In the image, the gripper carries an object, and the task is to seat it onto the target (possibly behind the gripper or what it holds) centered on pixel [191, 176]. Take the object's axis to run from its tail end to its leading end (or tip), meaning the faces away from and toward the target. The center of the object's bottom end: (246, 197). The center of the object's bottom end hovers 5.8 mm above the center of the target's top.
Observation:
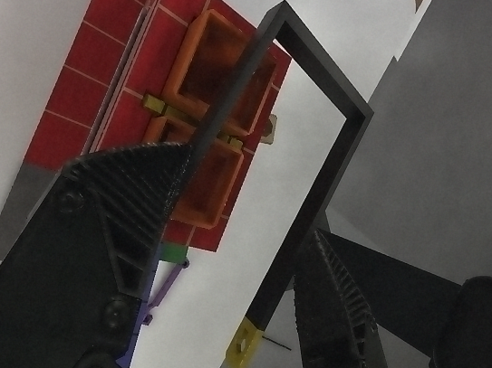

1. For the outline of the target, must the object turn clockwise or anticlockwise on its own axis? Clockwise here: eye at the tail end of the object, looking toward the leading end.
anticlockwise
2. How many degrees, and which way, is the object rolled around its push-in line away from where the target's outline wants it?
9.3° clockwise.
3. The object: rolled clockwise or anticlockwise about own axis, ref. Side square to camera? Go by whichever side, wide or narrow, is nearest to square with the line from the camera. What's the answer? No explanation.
clockwise
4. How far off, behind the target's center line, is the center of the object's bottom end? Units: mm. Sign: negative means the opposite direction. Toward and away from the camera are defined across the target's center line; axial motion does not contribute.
+27.2
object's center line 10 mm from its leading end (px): (257, 201)
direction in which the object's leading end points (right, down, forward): [-0.55, -0.16, 0.82]
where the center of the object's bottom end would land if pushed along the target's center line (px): (241, 195)
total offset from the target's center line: 27.2 mm
